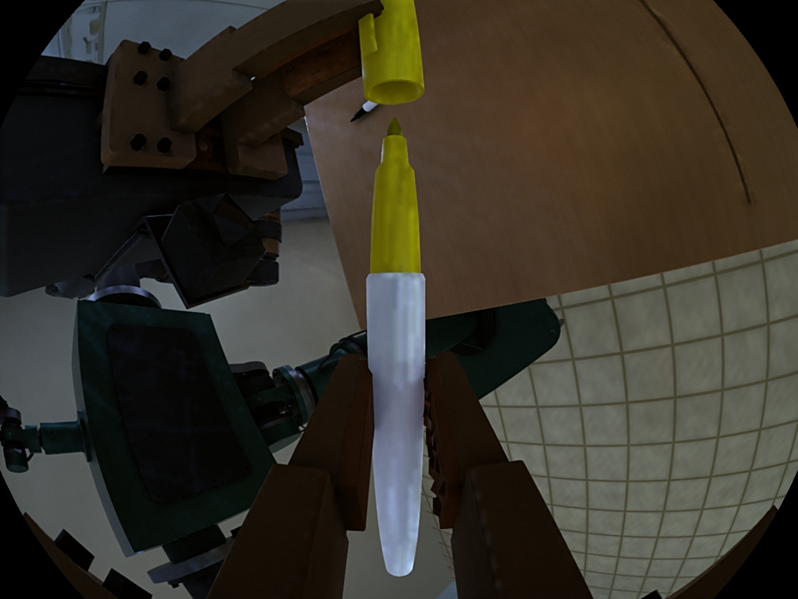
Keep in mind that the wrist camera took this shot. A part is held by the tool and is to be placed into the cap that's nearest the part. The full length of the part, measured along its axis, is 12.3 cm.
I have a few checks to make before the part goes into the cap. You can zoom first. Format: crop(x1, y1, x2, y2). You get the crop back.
crop(300, 30, 490, 220)
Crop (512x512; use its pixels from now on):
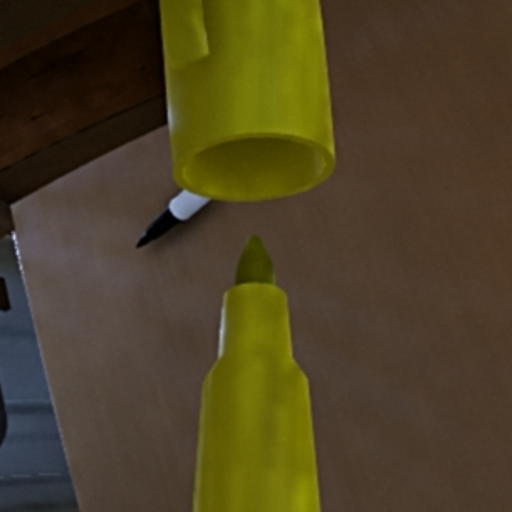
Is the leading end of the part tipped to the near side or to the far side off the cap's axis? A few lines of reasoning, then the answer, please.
If it were straight, the part would be seen about 68° from end-on
It's seen about 58° from end-on
Its back end leans 68 - 58 = 10° to the near side, so its leading end points to the far side
Final answer: Far side
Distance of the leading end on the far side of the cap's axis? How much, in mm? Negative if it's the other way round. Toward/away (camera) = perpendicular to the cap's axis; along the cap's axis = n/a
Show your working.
Leading end at [254, 238], cap at [253, 169]
Gap along the axis ≈ 4.8 mm
Pushed straight in, it lands at [251, 190]
Its miss has a component of 20.8 px to the far side
Scale that way ≈ 4.87 px/mm
Offset = 20.8 / 4.87 = 4.3 mm
Final answer: +4.3
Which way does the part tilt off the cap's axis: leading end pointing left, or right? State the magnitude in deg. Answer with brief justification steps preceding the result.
Leading end at [254, 238]
20 mm back along its center line: [256, 453]
If it were straight, that would be at [271, 461]
The difference has a component of 14.2 px left
At about 12.46 px/mm, that's 14.2 / 12.46 = 1.1 mm
Its back end leans asin(1.1 / 20) = 3° that way, so its leading end points right
Final answer: 3 deg right
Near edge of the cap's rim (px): [251, 137]
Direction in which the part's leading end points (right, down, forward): [-0.01, -1.00, -0.04]
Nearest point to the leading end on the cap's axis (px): [257, 219]
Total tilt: 11 deg
